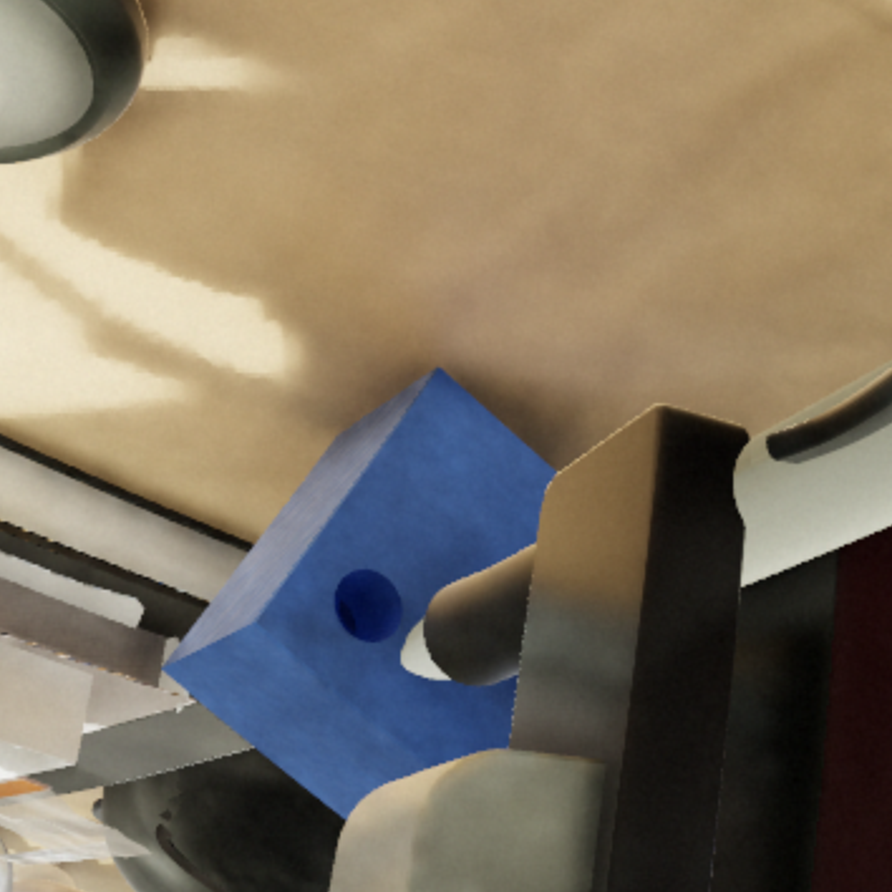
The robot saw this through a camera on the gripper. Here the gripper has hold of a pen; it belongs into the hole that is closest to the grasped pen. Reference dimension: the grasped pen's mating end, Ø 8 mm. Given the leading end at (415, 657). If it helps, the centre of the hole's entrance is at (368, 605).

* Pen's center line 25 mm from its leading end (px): (501, 621)
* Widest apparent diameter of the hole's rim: 76 px
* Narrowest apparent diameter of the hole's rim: 65 px
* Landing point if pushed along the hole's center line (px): (402, 663)
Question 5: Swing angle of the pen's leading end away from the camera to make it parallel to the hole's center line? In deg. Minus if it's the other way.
-10
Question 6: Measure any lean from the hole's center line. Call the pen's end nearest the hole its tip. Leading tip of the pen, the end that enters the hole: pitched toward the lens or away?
Away
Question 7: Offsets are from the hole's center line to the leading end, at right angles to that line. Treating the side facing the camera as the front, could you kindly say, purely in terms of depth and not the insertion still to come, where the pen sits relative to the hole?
Behind it
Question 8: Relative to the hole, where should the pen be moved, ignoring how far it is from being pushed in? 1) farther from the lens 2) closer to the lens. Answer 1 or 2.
2
